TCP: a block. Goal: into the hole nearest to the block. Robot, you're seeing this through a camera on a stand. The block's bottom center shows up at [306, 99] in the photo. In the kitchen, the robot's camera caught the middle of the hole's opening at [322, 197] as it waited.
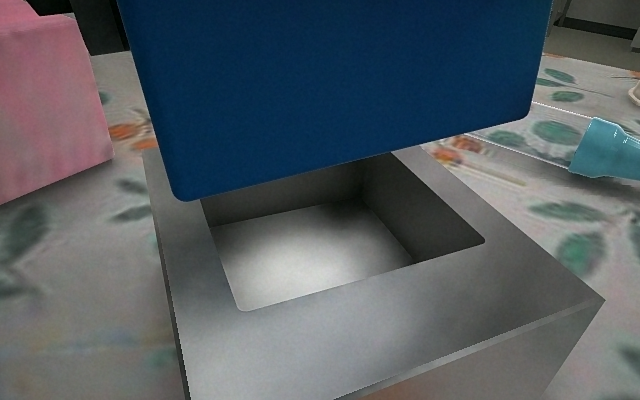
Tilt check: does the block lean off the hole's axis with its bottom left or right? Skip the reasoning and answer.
right
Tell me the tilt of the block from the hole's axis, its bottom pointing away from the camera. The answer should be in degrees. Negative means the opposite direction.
-2
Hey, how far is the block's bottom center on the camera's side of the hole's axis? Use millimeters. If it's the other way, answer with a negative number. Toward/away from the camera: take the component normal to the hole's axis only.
11.3
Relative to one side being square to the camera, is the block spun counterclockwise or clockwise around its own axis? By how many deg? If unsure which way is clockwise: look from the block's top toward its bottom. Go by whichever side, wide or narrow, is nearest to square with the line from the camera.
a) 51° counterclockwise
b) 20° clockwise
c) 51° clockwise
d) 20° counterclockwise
d
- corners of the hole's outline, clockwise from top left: [186, 159], [369, 131], [489, 242], [237, 315]
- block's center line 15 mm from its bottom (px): [302, 27]
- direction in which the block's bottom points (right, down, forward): [0.05, 0.83, 0.55]
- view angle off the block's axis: 70°
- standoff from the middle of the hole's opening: 34.1 mm
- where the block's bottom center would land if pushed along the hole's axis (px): [302, 220]
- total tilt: 6°
